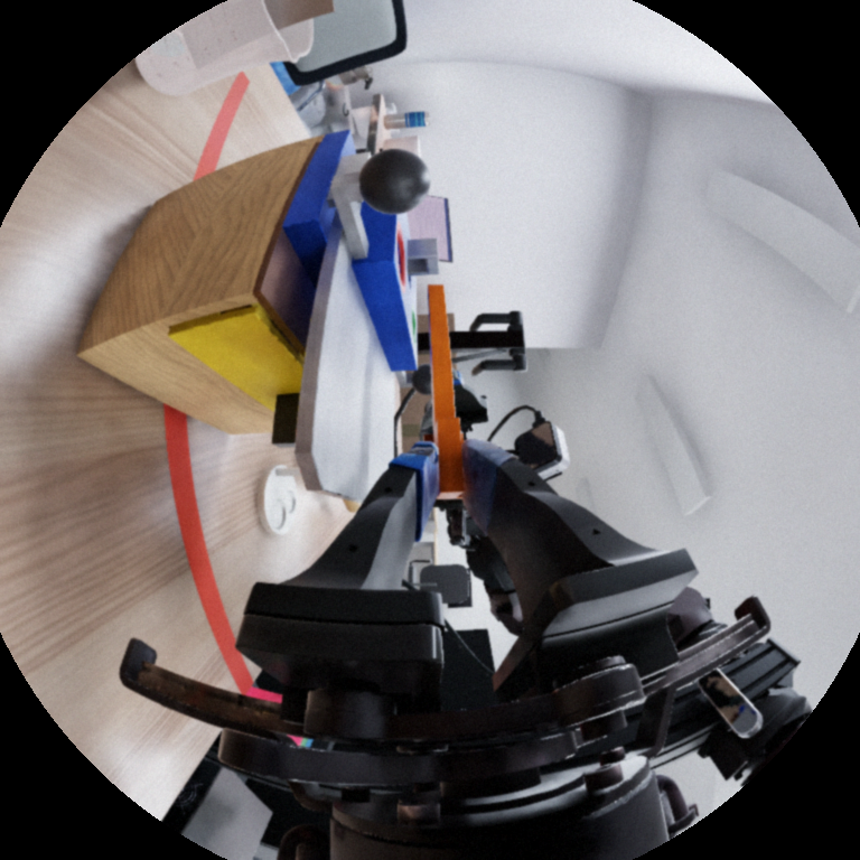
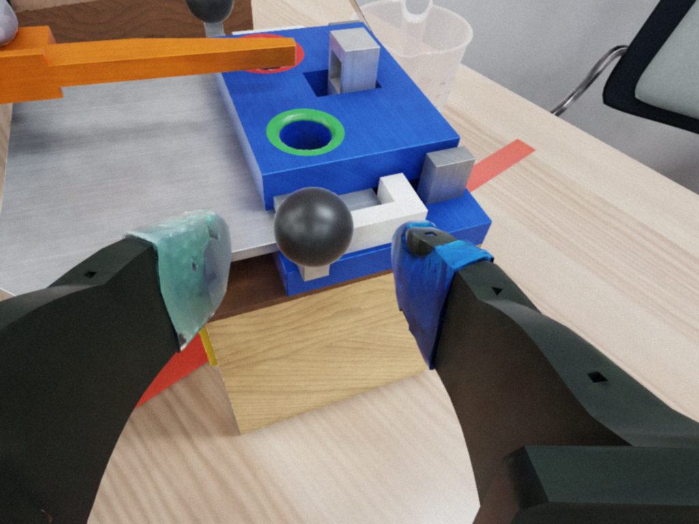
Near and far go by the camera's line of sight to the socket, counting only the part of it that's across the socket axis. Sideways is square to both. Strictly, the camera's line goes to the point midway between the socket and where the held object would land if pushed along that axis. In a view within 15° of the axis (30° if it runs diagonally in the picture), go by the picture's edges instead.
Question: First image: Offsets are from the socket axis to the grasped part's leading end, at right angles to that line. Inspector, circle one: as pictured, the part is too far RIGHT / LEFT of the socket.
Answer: Right

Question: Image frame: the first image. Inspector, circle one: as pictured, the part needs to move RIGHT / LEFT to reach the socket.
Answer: Left

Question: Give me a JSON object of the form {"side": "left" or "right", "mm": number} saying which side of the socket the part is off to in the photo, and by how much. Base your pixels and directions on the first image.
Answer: {"side": "right", "mm": 10}

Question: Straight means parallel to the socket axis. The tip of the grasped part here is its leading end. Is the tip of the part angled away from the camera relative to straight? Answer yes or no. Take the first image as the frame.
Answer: yes
